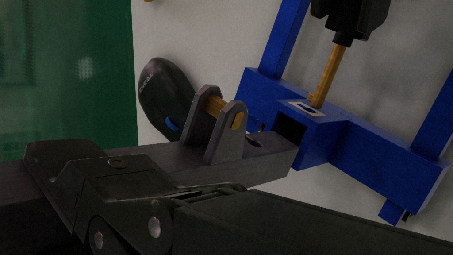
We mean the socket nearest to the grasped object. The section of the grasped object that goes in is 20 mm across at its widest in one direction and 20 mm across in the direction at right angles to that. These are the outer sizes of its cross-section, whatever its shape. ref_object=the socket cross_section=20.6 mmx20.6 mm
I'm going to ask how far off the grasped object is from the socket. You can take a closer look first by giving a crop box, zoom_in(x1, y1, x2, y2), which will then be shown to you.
zoom_in(200, 70, 350, 220)
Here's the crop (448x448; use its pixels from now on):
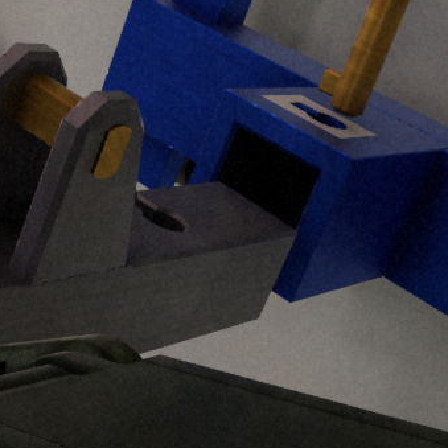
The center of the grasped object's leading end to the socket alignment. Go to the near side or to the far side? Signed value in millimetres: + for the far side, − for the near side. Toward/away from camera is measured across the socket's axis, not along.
+0.8
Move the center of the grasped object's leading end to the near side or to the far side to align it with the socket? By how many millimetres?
0.8 mm to the far side
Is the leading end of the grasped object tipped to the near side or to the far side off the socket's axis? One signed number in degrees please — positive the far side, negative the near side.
+1
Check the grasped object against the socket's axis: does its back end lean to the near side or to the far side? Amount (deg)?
1 degree to the near side
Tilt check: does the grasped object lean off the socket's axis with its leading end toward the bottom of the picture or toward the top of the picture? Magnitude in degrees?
0 degrees
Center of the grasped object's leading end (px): [238, 249]
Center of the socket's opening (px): [257, 194]
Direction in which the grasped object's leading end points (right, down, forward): [0.64, -0.06, 0.76]
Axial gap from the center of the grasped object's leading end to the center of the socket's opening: 11.1 mm
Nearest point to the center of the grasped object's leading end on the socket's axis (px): [225, 198]
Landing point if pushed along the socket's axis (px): [269, 243]
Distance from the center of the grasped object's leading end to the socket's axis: 10.1 mm
